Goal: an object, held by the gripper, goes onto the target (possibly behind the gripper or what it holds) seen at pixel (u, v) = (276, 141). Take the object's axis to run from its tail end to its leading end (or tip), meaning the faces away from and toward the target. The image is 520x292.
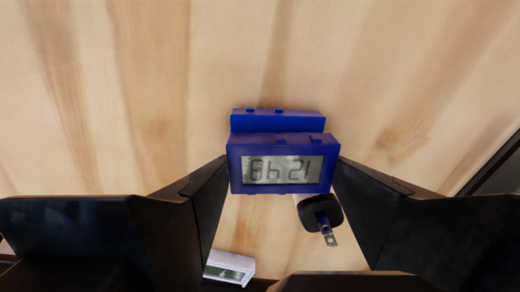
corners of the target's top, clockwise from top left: [228, 114], [327, 117], [317, 164], [231, 162]
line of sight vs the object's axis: 33 degrees
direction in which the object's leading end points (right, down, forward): [-0.01, -0.48, 0.88]
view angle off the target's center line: 27 degrees
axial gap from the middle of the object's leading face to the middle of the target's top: 8.5 mm
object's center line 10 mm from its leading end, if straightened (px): [281, 166]
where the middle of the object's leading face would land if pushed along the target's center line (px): [277, 150]
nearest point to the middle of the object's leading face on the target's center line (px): [277, 147]
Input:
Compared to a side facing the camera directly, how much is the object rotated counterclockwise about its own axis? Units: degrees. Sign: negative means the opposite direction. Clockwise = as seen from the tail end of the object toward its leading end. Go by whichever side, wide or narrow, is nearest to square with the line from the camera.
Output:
-12
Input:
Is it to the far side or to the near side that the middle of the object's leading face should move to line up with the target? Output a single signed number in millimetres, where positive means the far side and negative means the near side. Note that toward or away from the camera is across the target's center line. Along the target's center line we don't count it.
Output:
-6.7
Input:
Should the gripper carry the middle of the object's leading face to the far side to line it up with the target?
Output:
no
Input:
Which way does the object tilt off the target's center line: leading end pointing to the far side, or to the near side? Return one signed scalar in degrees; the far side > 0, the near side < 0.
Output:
-1
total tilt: 1 degree
